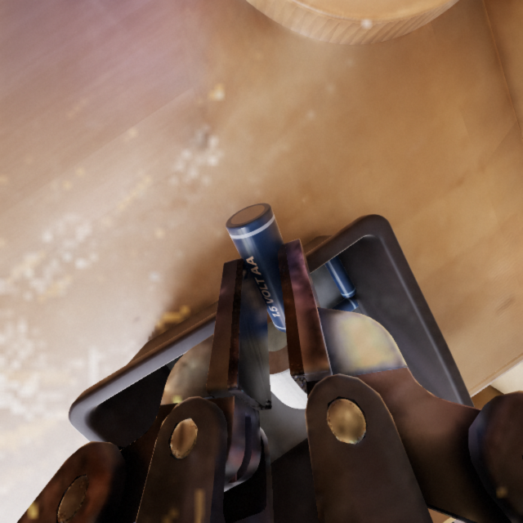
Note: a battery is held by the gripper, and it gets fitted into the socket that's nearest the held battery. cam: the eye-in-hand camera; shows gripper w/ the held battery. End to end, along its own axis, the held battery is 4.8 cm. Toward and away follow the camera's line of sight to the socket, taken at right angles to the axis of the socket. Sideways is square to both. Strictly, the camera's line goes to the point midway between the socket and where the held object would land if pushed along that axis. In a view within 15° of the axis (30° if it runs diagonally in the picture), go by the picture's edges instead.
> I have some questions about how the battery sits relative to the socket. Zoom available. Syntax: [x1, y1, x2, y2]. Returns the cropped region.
[150, 170, 360, 380]
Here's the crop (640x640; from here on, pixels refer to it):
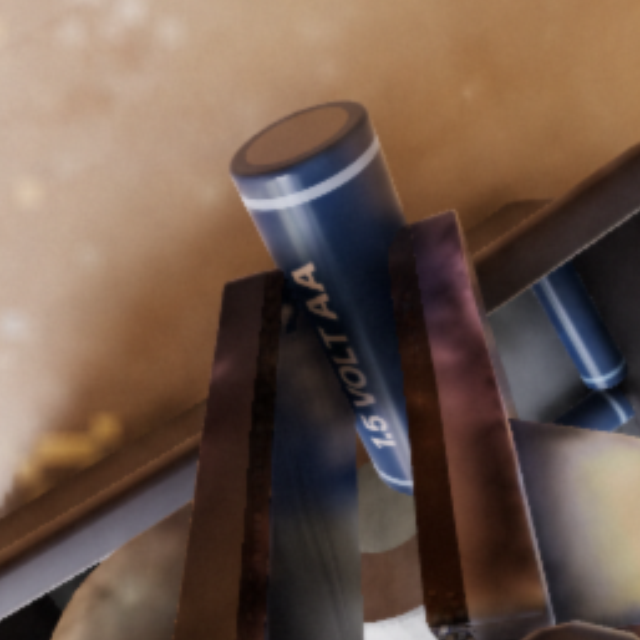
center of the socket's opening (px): (384, 498)
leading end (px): (429, 454)
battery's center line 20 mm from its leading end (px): (382, 346)
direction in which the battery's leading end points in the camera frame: [0.34, 0.77, 0.53]
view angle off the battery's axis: 41°
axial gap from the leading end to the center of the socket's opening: 3.4 mm
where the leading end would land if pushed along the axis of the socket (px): (439, 470)
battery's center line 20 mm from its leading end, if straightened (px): (358, 350)
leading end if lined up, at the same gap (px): (373, 483)
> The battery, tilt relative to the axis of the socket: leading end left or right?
left
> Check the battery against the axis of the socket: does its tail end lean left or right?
right
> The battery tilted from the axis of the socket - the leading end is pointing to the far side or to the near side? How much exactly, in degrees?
far side, 6°
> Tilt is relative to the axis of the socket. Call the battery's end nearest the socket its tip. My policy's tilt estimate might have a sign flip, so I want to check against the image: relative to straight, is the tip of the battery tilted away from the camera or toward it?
The tip is tilted away from the camera.
